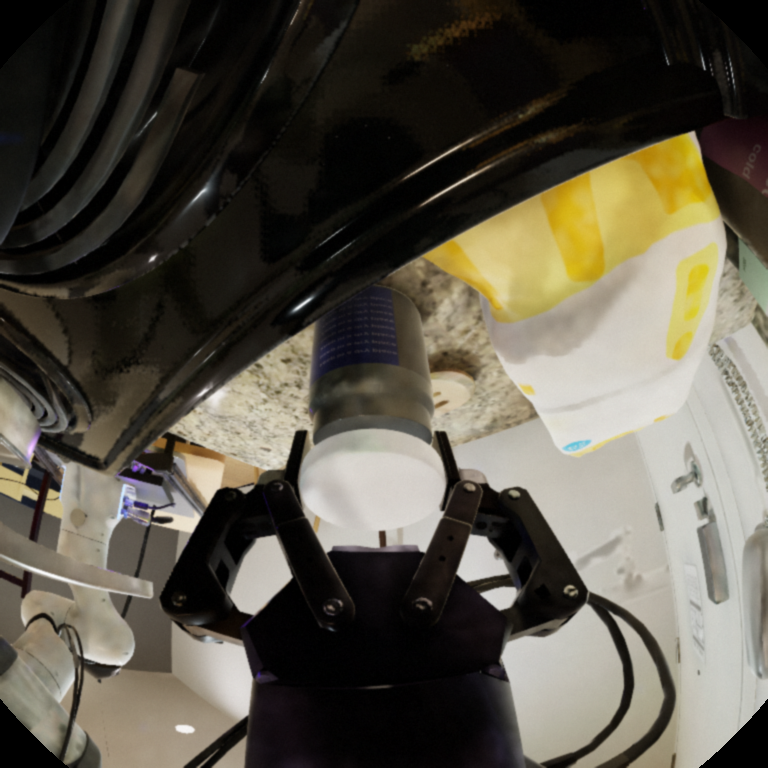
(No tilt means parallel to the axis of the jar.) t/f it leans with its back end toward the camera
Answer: true
